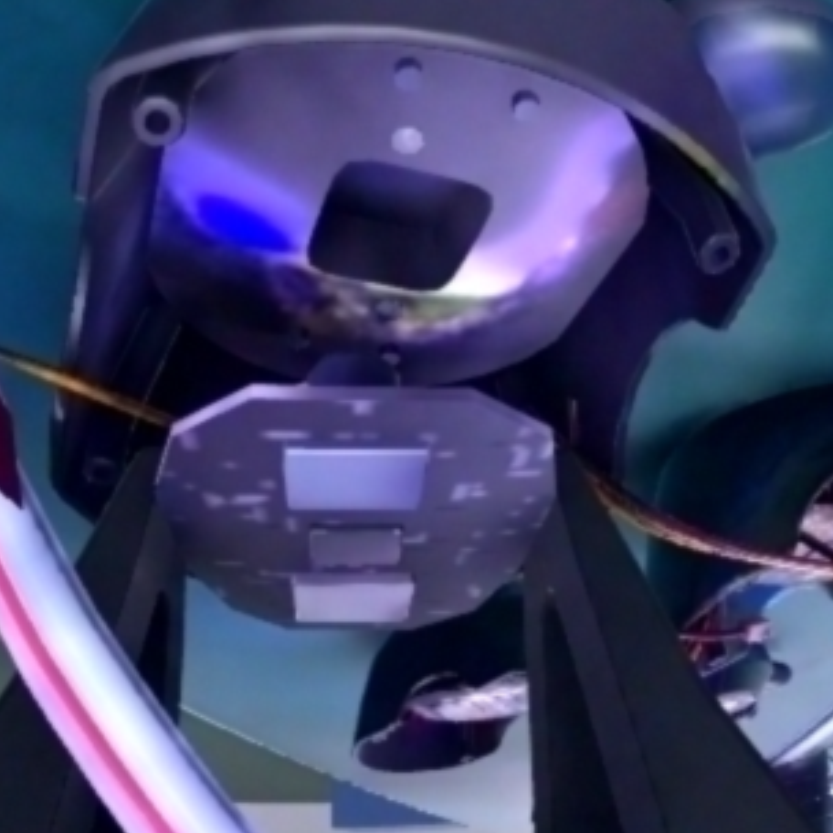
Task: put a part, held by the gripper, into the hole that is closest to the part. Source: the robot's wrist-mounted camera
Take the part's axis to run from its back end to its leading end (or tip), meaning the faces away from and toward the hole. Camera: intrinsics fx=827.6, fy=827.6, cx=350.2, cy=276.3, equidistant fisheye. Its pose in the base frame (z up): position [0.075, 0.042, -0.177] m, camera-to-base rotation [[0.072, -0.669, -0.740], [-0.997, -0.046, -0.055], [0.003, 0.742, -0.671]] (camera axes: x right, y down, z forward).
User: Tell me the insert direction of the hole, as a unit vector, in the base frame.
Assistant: [0.00, 0.00, -1.00]

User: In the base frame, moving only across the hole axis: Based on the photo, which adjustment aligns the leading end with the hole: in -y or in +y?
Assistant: -y

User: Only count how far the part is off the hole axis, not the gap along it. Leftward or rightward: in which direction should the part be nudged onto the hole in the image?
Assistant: Rightward

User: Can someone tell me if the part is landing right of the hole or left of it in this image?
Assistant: It's landing left of it.

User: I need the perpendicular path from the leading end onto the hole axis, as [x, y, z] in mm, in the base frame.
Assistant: [13.2, -4.8, 0.0]

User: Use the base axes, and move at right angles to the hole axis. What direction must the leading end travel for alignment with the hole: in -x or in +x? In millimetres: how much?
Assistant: 13 mm +x

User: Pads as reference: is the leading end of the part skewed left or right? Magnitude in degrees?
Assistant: 0 degrees

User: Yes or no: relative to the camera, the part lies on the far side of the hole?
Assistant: Yes
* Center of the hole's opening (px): (397, 231)
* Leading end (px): (353, 371)
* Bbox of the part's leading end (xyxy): [308, 345, 398, 396]
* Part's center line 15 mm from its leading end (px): (354, 474)
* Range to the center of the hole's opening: 10.7 cm
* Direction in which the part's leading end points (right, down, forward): [-0.01, -0.75, 0.66]
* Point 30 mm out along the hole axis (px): (408, 431)
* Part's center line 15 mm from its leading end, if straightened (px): (354, 473)
